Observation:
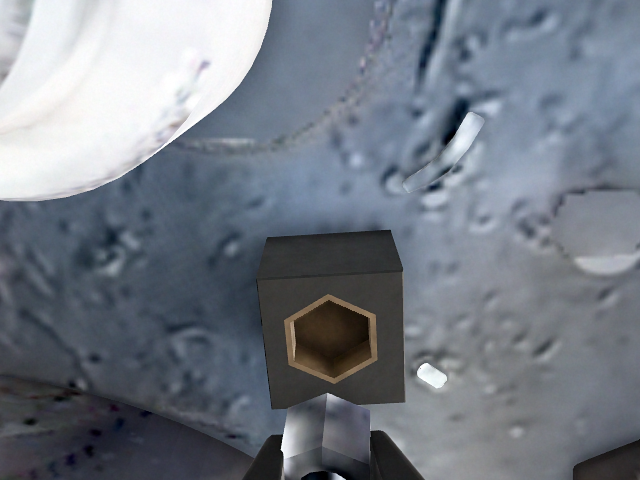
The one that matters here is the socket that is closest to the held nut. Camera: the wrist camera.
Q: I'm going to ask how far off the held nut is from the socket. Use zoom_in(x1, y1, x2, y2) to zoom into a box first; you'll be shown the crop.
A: zoom_in(220, 200, 500, 480)
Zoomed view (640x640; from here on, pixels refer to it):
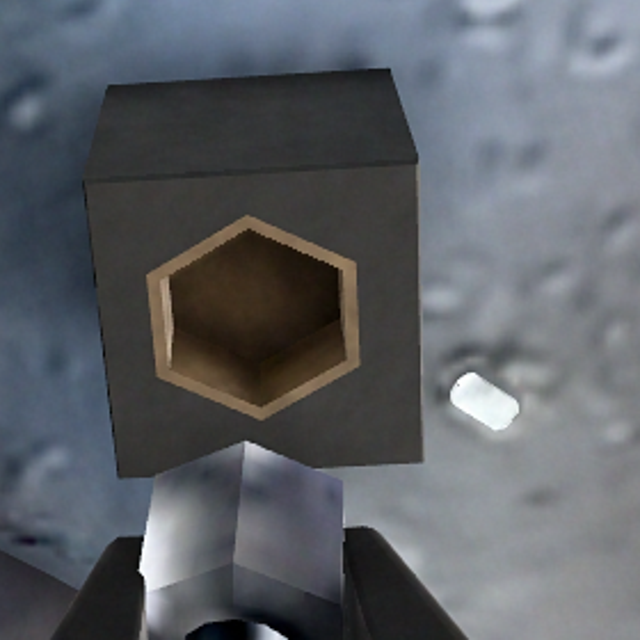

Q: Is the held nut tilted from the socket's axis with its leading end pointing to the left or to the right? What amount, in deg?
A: 5 deg right

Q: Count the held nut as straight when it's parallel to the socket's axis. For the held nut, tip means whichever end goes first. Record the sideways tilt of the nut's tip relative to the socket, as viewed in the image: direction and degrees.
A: Right, 5°

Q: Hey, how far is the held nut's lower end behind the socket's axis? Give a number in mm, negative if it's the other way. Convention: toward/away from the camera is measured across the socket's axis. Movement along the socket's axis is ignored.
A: 8.0

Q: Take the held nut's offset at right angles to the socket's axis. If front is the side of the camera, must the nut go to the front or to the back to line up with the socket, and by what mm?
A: To the front, 8.0 mm.

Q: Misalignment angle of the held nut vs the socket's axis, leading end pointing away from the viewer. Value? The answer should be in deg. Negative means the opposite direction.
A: -13

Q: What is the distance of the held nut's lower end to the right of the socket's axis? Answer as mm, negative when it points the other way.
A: -0.6

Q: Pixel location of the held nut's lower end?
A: [251, 513]

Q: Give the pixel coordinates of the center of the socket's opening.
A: [254, 320]

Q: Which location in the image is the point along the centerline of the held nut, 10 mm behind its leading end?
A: [241, 625]

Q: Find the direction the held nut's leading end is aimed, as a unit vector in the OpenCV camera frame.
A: [0.09, -0.55, 0.83]

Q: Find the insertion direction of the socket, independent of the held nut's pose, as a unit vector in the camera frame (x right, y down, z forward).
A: [0.01, -0.35, 0.94]

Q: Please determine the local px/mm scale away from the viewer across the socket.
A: 9.8

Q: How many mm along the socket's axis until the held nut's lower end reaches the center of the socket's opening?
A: 16.3 mm

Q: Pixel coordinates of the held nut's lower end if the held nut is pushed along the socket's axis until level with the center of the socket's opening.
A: [249, 397]
